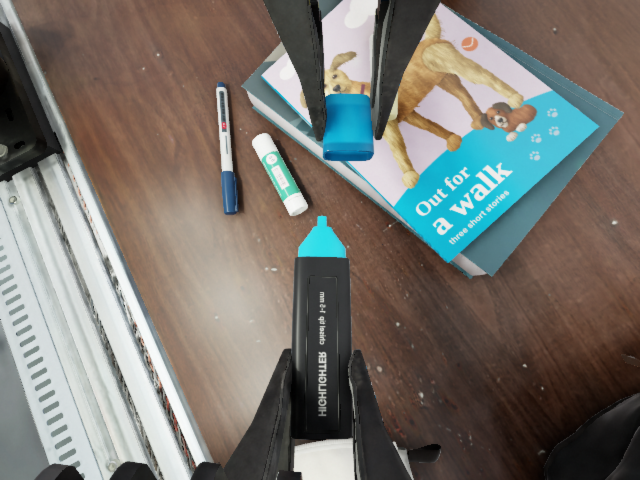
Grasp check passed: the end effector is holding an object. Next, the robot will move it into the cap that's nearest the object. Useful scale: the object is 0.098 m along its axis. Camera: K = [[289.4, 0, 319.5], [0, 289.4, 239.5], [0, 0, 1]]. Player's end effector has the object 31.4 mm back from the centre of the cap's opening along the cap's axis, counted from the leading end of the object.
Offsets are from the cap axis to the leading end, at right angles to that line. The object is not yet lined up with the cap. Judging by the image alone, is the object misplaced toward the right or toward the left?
Toward the left

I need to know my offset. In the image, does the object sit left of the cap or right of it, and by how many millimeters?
Left of it, 14 mm

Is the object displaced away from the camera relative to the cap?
Yes

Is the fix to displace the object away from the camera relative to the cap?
No

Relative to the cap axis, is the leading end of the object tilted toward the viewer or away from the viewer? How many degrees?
16 deg away
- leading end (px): [322, 215]
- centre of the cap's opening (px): [348, 156]
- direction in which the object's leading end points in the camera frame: [0.01, -0.92, 0.40]
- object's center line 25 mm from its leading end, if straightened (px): [322, 263]
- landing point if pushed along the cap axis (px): [321, 159]
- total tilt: 16 deg
